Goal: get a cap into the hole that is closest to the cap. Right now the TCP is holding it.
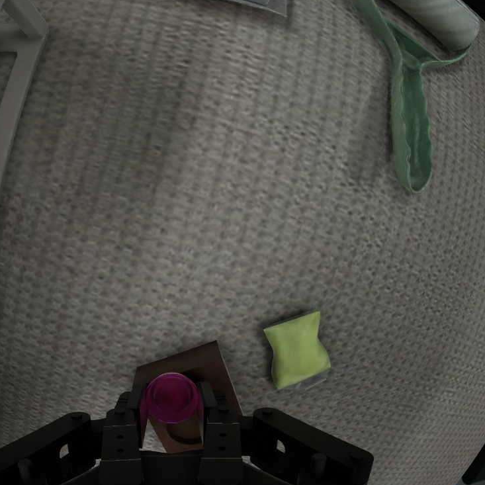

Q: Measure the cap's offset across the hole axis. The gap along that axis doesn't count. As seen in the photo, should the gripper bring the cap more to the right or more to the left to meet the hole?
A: It should bring it more to the right.

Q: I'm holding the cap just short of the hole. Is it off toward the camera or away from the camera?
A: It's off toward the camera.

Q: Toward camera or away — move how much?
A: 31.4 mm away from the camera.

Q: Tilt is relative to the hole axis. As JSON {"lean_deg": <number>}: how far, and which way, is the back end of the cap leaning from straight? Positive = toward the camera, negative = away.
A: {"lean_deg": 9}

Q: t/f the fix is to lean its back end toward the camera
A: false
